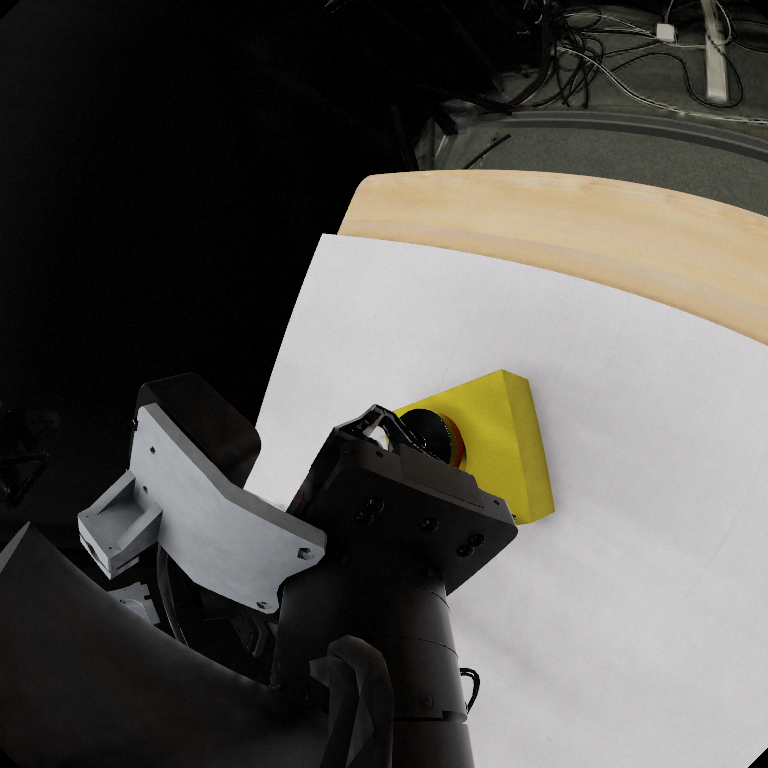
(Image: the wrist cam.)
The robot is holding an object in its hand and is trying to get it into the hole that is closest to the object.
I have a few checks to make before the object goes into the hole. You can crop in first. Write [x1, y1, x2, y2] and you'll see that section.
[350, 360, 520, 530]
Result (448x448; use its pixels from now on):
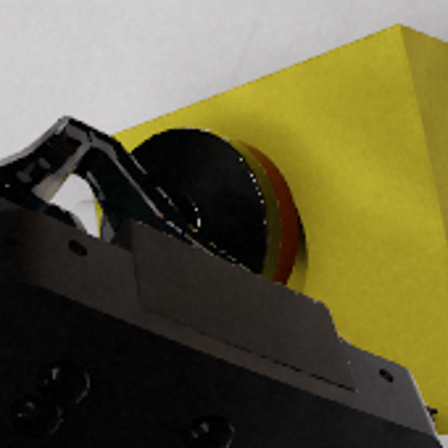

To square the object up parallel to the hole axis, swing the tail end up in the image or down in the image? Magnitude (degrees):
1 degree up

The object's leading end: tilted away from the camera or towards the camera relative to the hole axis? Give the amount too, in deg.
1 degree away
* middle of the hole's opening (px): (220, 259)
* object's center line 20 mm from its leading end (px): (166, 233)
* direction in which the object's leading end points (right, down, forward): [0.69, 0.14, 0.71]
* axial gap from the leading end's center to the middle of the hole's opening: 0.9 mm
